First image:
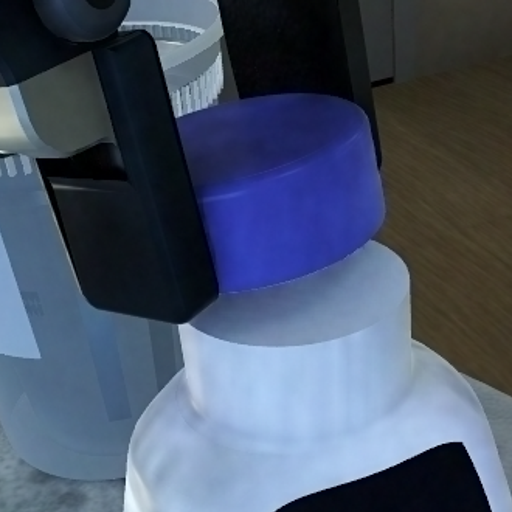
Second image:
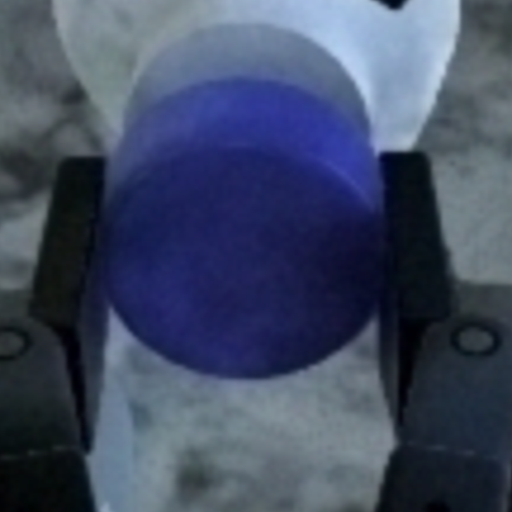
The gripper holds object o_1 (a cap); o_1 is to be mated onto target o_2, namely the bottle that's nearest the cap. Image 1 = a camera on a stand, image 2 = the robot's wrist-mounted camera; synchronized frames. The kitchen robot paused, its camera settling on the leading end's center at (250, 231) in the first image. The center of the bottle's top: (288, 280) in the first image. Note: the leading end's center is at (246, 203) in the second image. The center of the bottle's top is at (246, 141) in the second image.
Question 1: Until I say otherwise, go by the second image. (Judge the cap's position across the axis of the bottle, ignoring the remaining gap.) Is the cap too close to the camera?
No.
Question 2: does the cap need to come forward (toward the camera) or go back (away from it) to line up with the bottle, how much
forward, 6.1 mm
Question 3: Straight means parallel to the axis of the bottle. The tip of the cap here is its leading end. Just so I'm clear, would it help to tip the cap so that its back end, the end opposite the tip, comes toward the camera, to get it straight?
Yes
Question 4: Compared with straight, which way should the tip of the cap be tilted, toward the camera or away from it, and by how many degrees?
Away from the camera, 5°
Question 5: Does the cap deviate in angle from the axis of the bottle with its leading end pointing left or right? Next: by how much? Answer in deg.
1 degree left
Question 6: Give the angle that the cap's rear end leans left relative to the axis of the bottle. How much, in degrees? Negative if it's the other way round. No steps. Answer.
-1
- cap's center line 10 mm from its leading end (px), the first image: (237, 170)
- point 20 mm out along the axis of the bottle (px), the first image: (276, 157)
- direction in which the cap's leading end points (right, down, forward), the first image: [0.24, 0.85, 0.47]
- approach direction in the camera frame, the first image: [0.17, 0.83, 0.52]
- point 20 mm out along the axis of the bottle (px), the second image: (241, 208)
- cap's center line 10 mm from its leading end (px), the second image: (245, 244)
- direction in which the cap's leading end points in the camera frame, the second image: [-0.02, -0.52, 0.85]
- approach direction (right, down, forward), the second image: [0.00, -0.44, 0.90]
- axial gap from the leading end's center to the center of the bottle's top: 7.1 mm
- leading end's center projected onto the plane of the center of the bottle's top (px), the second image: (247, 180)
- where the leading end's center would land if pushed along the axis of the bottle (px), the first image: (255, 272)
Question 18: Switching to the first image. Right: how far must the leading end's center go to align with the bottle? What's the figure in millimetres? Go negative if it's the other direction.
+4.8
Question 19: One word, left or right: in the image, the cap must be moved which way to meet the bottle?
right
